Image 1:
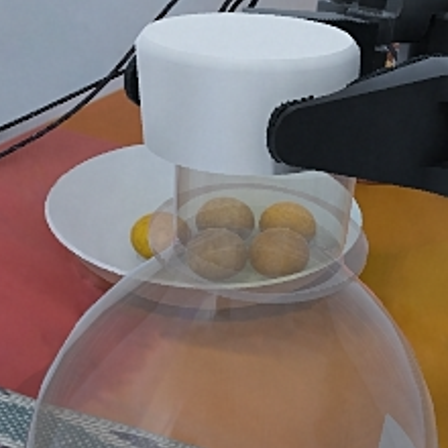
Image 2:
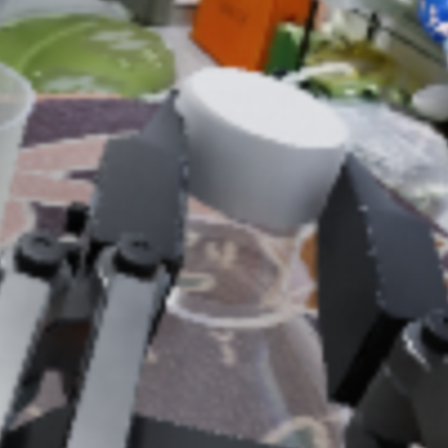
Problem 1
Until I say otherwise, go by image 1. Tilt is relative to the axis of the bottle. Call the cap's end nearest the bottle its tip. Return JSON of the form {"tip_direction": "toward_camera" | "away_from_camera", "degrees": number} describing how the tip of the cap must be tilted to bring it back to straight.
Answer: {"tip_direction": "away_from_camera", "degrees": 5}
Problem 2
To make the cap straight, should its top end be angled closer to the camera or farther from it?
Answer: It should be angled closer to the camera.
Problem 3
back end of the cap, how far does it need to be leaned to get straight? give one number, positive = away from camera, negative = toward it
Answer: -5°
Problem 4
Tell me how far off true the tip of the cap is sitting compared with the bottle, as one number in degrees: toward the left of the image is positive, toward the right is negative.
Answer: -5°
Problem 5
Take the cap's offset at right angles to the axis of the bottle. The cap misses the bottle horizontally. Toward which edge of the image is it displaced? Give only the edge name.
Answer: left
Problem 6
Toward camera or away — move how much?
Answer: 1.5 mm away from the camera.
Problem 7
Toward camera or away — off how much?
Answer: 1.5 mm toward the camera.
